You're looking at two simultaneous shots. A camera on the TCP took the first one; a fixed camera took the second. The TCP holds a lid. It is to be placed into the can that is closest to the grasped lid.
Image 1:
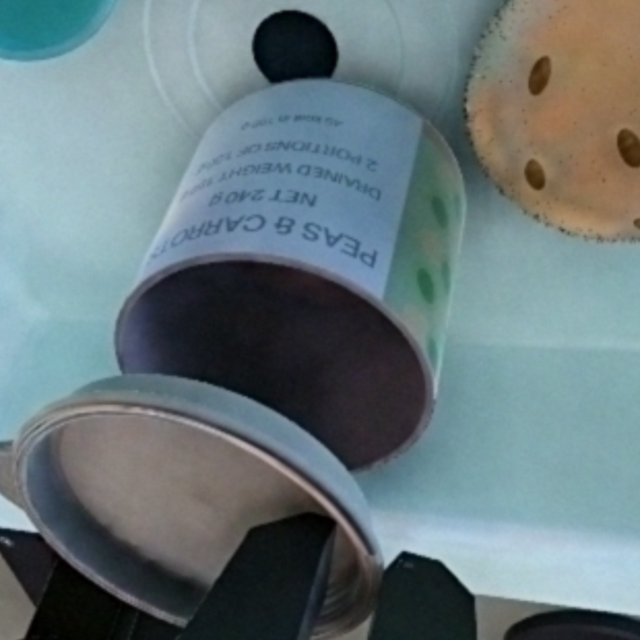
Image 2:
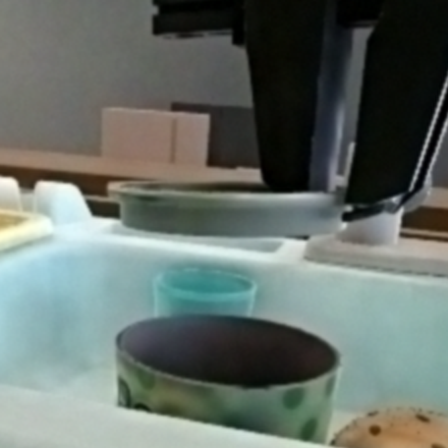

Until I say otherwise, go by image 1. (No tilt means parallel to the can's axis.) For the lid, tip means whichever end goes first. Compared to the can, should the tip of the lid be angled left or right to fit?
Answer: Left.

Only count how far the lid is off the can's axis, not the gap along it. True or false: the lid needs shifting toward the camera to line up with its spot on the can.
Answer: False

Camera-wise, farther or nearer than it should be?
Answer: Nearer

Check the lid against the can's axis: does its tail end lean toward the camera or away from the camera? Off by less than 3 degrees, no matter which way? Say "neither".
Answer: neither
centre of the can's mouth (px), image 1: (267, 379)
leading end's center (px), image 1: (204, 495)
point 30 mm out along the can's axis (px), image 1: (228, 505)
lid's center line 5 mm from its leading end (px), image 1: (194, 518)
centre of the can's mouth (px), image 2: (227, 345)
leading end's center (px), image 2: (231, 224)
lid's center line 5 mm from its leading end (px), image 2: (232, 204)
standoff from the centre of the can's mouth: 31.4 mm
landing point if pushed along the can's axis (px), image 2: (220, 339)
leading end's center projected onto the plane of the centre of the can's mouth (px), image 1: (248, 363)
